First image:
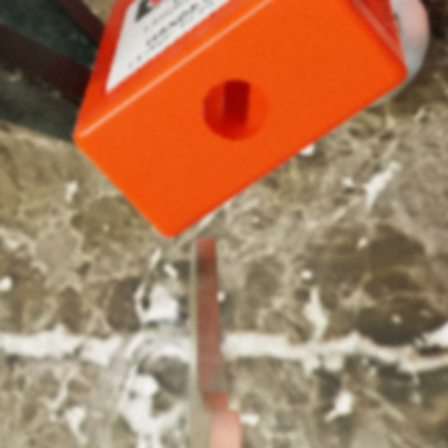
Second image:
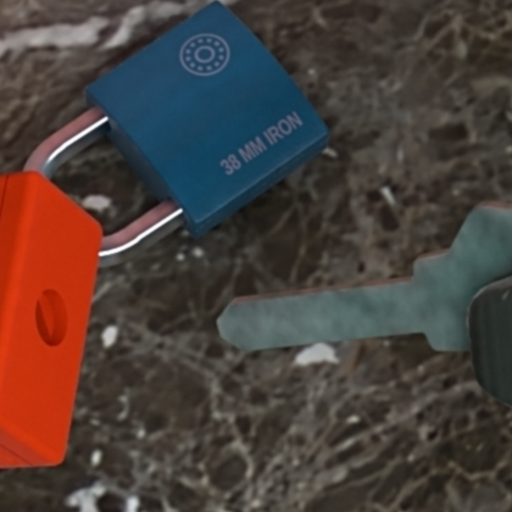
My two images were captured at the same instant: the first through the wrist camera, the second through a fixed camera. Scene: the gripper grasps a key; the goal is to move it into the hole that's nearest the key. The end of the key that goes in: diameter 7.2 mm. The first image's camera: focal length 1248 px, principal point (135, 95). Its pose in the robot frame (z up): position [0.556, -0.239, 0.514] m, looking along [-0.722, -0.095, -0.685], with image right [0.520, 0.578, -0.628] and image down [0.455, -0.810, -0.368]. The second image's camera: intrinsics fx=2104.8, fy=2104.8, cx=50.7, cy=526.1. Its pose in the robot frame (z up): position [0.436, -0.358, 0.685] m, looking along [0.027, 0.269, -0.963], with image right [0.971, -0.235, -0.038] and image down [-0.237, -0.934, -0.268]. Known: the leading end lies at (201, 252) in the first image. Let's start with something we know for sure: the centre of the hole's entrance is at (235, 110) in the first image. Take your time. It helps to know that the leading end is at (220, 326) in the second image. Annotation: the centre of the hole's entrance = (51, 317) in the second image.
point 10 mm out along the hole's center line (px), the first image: (234, 148)
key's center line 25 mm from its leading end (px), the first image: (206, 411)
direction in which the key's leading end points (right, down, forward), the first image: [0.03, -0.44, 0.90]
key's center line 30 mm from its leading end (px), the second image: (428, 302)
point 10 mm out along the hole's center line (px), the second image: (109, 312)
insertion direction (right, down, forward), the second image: [-0.83, 0.03, 0.56]
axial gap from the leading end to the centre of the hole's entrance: 29 mm
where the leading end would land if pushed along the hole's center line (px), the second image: (47, 342)
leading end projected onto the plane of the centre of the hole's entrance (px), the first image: (211, 127)

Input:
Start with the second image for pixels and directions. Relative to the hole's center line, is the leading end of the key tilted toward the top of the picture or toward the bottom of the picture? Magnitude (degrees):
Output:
down, 1.3 degrees

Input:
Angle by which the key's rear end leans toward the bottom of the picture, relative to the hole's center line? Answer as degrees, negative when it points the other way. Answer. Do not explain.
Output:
-1.3

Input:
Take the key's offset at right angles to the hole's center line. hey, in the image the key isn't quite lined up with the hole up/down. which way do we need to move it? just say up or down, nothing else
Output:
up

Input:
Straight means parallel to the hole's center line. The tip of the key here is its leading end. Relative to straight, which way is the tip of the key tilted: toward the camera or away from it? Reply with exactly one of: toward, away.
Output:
toward

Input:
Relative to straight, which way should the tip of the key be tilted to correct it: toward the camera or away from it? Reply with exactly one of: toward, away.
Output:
away

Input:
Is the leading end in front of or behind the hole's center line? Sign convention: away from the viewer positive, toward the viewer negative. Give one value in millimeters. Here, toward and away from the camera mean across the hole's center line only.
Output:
-2
